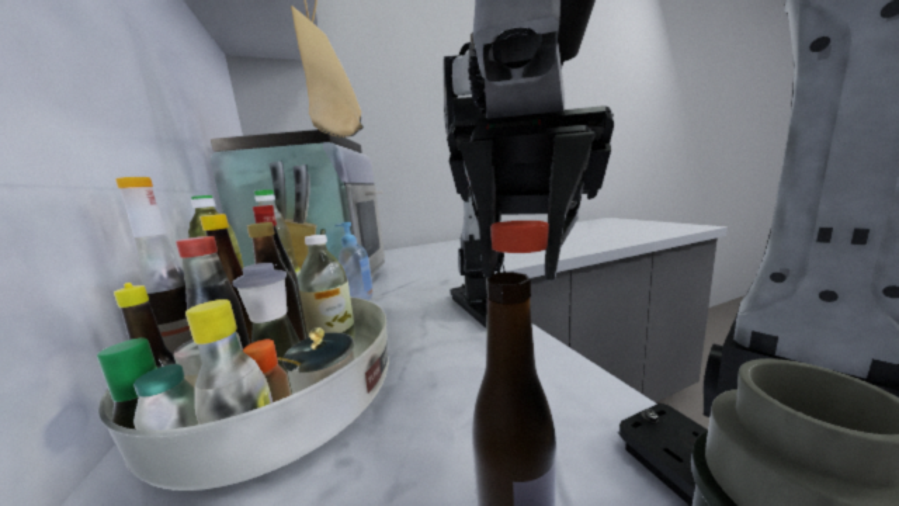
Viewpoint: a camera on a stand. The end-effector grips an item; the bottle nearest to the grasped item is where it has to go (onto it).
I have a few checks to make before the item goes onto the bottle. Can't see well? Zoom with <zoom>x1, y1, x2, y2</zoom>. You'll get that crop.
<zoom>460, 190, 610, 340</zoom>
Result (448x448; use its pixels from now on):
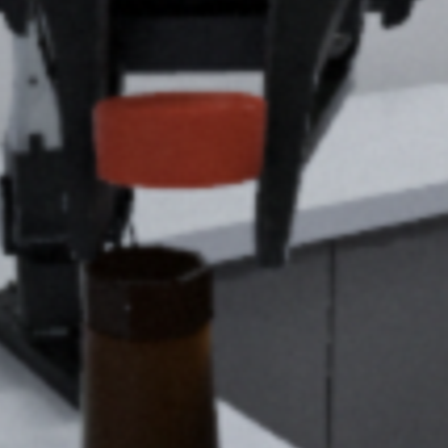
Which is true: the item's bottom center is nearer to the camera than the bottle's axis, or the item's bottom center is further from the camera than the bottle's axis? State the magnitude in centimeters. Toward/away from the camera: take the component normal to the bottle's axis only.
Can't tell exactly from this view: probably between 1.00 cm nearer and 0.10 cm further. A closer look or another angle would help.
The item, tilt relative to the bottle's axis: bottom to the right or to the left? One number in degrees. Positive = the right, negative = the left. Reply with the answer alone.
-0.9
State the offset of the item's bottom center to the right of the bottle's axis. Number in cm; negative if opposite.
+0.68
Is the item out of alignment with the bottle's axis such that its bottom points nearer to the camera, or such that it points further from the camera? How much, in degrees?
nearer, 1.8°
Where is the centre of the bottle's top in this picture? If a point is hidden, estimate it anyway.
[143, 263]
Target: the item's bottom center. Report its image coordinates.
[178, 174]
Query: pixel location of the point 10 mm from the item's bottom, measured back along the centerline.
[177, 120]
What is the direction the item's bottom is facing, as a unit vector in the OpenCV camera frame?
[0.06, 0.98, 0.19]
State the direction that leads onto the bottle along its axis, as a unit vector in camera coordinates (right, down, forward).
[0.08, 0.97, 0.22]
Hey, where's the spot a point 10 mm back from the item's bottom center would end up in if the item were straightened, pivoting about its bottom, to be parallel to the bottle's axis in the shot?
[176, 121]
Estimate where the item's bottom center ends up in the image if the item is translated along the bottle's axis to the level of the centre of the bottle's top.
[180, 263]
